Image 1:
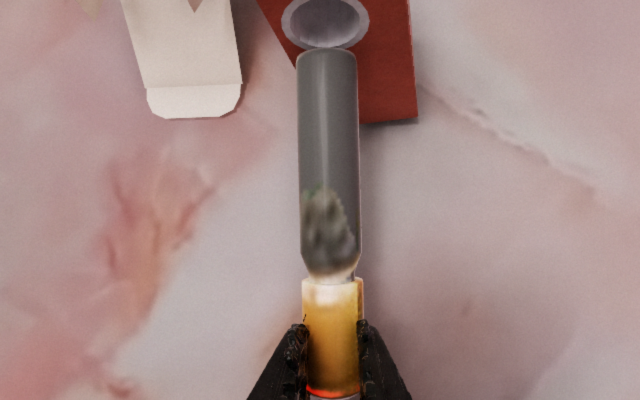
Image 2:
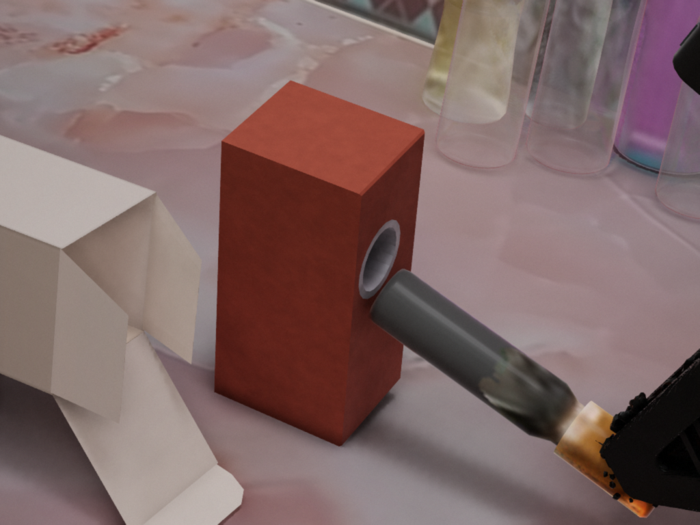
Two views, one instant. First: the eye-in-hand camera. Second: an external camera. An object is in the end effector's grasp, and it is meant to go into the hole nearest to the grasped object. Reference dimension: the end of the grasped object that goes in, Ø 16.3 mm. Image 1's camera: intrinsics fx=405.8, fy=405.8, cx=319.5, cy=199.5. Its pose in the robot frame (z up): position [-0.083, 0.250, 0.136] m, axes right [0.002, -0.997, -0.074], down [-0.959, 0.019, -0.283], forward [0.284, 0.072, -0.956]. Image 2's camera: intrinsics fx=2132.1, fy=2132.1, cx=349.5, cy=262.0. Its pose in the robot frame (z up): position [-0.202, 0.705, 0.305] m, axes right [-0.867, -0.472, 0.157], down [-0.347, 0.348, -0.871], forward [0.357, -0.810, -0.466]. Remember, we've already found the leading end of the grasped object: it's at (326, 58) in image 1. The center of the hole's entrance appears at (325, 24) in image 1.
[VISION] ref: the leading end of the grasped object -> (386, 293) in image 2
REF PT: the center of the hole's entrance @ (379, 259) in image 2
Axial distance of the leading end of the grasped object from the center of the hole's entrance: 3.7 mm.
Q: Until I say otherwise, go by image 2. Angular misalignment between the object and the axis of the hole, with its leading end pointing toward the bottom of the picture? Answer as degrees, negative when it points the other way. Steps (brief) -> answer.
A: Leading end at (386, 293)
50 mm back along its center line: (542, 406)
If it were straight, that would be at (560, 363)
The difference has a component of 47.2 px toward the bottom of the picture
At about 3.96 px/mm, that's 47.2 / 3.96 = 11.9 mm
Its tail end leans asin(11.9 / 50) = 14° that way, so its leading end points toward the top of the picture
=> -14

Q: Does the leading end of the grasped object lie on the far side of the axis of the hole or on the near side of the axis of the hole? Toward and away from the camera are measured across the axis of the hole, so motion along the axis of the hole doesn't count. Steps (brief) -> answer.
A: Image 2: leading end at (386, 293), hole at (379, 259)
Image 1: leading end at (326, 58), hole at (325, 24)
Let g be the gap along the axis, d the offset away from image 2's camera, and s the offset downward in image 2
s ≈ 7.5 mm
In image 2 it looks 4.8 mm out along the axis: 0.94 g + 0.34 d = 4.8
In image 1 it looks 0.2 mm across the axis (right is positive): 0.9 d - 0.45 s = 0.2
Solving: g = 3.7 mm, d = 4.0 mm
=> far side

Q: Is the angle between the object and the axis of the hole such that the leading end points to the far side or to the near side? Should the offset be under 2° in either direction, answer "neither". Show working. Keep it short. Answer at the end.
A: If it were straight, the object would be seen about 70° from end-on
It's seen about 79° from end-on
Its tail end leans 79 - 70 = 9° to the far side, so its leading end points to the near side
=> near side

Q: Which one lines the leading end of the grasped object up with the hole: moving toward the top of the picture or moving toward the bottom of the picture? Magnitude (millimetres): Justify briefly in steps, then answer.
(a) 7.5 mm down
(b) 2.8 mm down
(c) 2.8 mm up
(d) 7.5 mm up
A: Leading end at (386, 293), hole at (379, 259)
Gap along the axis ≈ 3.7 mm
Pushed straight in, it lands at (373, 288)
Its miss has a component of 28.8 px toward the bottom of the picture
Scale that way ≈ 3.86 px/mm
Offset = 28.8 / 3.86 = 7.5 mm
=> d
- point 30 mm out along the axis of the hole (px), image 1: (325, 134)
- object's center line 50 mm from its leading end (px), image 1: (330, 246)
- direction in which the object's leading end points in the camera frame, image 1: [-0.02, -1.00, 0.01]
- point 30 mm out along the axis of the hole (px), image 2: (483, 300)
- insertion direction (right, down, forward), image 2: [-0.87, -0.35, 0.36]
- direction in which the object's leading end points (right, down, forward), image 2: [-0.79, -0.57, 0.21]
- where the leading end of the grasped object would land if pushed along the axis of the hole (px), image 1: (326, 46)
